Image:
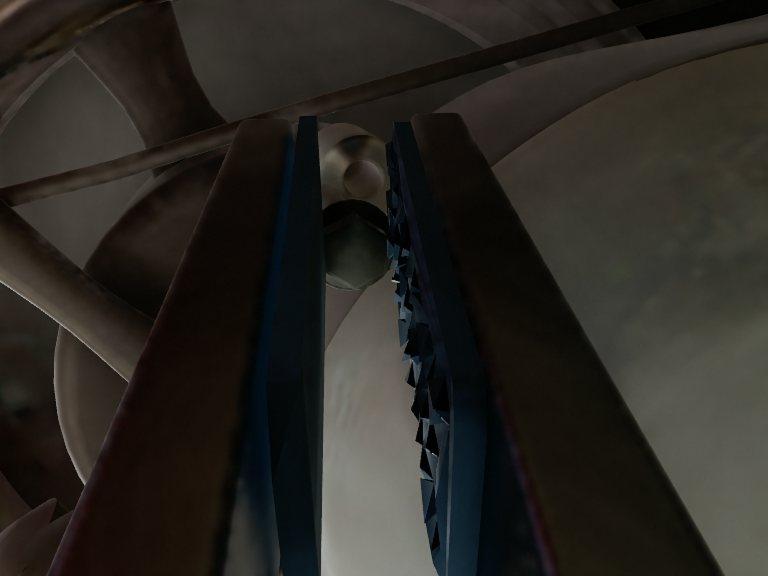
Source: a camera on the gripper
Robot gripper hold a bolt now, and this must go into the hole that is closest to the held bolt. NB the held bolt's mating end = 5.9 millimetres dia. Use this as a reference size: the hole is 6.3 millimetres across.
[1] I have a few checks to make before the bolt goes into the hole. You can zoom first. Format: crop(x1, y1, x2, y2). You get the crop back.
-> crop(250, 140, 430, 320)
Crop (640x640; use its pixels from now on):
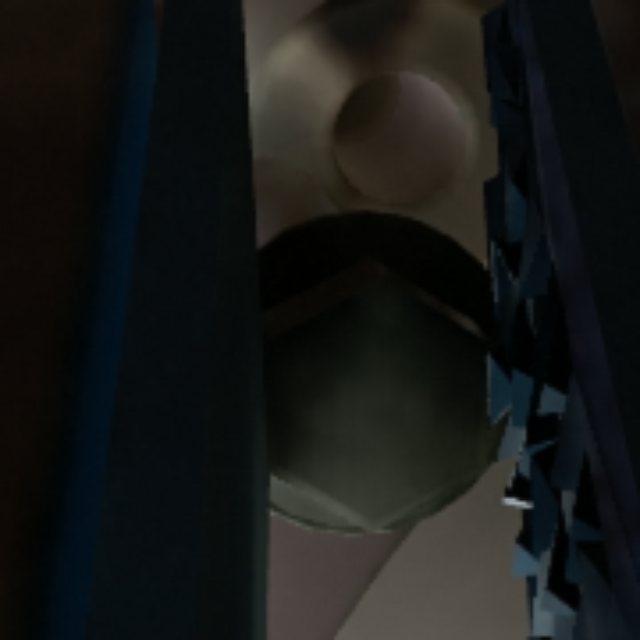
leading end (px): (264, 215)
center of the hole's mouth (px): (400, 140)
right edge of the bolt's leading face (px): (326, 214)
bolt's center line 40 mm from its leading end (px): (380, 410)
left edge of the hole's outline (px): (333, 142)
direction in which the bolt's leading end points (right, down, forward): [-0.17, -0.28, 0.95]
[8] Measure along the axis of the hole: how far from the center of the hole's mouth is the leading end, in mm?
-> Unclear from nearly end-on: about 0 to 11 mm. A look from the side would settle it.
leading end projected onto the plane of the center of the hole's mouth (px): (264, 215)
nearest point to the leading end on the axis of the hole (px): (401, 140)
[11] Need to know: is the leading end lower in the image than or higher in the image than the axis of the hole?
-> lower
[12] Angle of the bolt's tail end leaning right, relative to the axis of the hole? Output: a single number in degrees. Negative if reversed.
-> -0.2
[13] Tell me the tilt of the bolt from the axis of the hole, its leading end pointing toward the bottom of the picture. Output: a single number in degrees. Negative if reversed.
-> 0.3
